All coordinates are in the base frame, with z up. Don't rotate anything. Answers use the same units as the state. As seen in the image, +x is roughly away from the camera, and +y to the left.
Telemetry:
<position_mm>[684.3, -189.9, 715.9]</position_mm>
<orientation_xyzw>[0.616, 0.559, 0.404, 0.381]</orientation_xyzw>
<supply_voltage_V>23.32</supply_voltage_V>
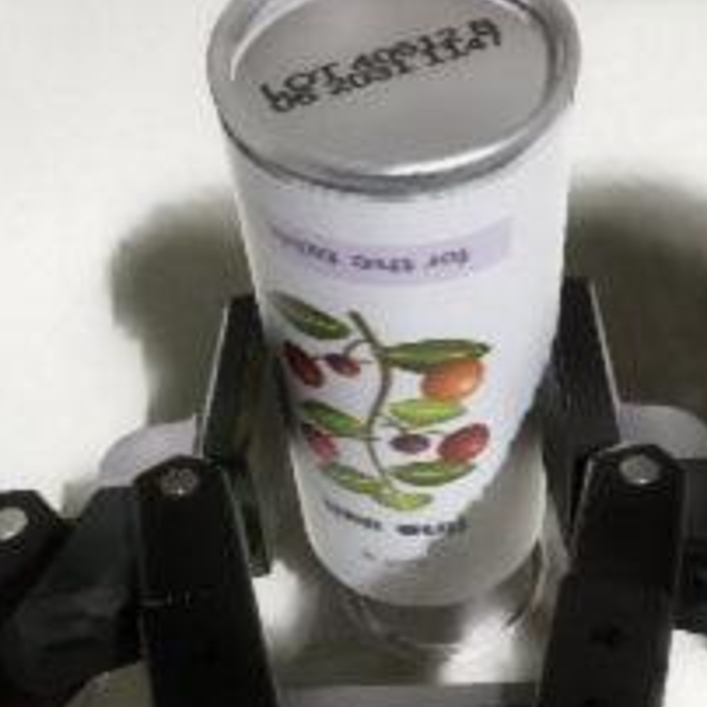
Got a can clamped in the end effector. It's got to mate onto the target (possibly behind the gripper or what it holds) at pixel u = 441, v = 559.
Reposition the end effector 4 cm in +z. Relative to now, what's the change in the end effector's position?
[0.0, 0.0, 40.0]
